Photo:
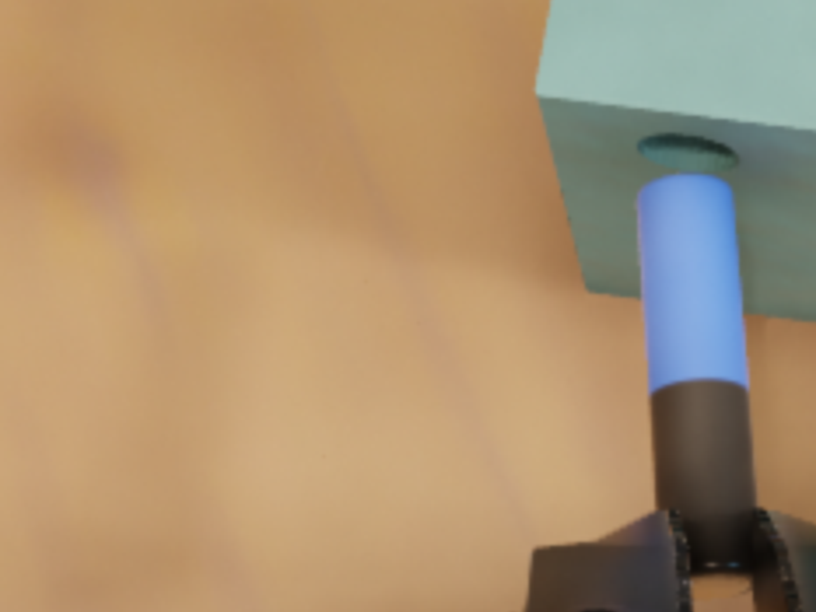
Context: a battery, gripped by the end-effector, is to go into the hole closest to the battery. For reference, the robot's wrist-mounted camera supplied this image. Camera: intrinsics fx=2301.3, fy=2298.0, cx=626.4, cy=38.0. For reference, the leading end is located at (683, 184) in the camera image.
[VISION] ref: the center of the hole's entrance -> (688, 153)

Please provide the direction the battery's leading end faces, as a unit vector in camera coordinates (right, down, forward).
[-0.05, -0.87, 0.49]
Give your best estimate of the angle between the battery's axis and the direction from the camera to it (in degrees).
64.1
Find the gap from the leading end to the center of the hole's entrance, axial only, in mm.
3.5
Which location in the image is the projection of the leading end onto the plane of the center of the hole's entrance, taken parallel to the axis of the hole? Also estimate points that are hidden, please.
(688, 154)
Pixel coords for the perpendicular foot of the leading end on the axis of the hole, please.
(683, 183)
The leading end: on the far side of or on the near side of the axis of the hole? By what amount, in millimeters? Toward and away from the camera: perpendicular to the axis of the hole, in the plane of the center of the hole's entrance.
0.3 mm to the far side
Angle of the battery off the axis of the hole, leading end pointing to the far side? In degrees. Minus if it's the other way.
+7.4
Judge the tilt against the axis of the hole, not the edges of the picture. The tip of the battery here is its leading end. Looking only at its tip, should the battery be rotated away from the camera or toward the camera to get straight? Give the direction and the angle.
Toward the camera, 7.4°
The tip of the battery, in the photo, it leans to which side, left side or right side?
left
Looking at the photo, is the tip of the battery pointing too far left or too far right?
It's pointing too far left.
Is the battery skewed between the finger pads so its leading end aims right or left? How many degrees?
2.7° left
